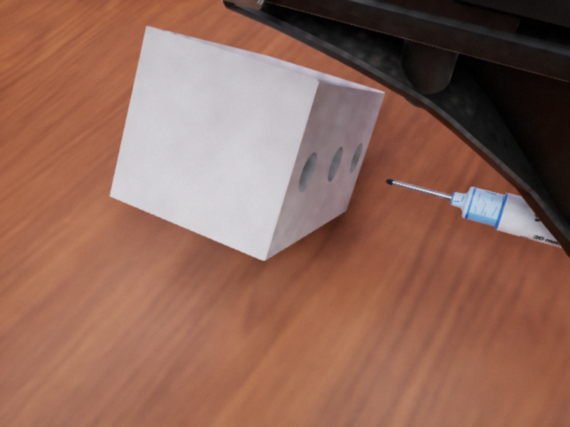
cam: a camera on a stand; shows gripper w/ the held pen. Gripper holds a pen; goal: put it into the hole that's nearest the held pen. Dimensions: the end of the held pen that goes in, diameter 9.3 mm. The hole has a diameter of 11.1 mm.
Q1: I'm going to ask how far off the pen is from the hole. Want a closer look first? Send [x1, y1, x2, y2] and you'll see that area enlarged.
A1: [280, 30, 540, 290]
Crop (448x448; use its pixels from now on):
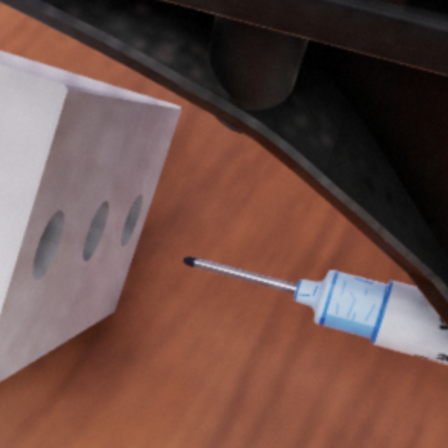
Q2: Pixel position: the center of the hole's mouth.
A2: [96, 231]
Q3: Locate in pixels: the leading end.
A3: [183, 259]
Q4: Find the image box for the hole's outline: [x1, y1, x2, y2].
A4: [83, 201, 108, 261]
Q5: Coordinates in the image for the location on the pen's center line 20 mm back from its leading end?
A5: [301, 290]
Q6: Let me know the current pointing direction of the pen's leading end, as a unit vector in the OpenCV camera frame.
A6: [-0.91, -0.27, 0.30]
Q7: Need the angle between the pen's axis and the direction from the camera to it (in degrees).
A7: 81
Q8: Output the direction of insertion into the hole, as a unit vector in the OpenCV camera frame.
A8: [-0.89, -0.35, 0.28]
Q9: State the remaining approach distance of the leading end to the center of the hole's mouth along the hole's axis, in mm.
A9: 16.0 mm
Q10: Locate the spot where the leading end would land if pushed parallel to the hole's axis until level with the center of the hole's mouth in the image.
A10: [97, 229]
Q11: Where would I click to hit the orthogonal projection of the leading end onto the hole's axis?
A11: [182, 262]
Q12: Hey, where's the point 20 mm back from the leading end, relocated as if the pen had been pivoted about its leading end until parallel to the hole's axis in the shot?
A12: [297, 300]
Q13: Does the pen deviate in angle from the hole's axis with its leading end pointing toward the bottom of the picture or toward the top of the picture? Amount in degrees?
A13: 5 degrees down
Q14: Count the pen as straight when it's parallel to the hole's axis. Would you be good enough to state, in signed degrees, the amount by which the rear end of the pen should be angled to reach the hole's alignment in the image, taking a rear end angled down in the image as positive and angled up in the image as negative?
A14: +5°
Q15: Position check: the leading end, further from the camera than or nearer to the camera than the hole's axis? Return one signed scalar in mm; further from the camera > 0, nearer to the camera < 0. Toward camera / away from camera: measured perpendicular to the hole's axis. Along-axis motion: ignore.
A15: 0.4
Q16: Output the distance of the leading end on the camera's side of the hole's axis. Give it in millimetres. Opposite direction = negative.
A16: -0.4
